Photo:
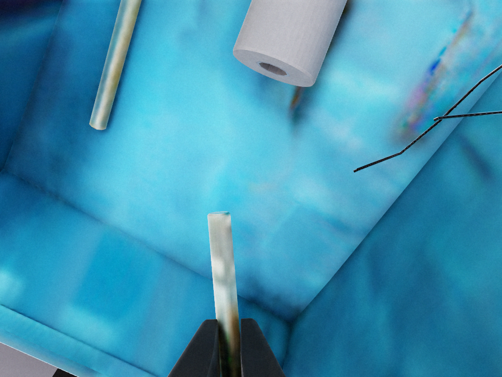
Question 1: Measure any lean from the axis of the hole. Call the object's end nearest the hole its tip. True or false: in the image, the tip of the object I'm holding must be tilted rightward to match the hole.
True

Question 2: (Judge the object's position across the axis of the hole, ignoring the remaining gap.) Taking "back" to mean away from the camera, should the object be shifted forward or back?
forward

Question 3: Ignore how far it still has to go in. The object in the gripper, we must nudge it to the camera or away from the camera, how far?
To the camera, 5.0 mm.

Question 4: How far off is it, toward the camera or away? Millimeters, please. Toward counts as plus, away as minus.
-5.0 mm
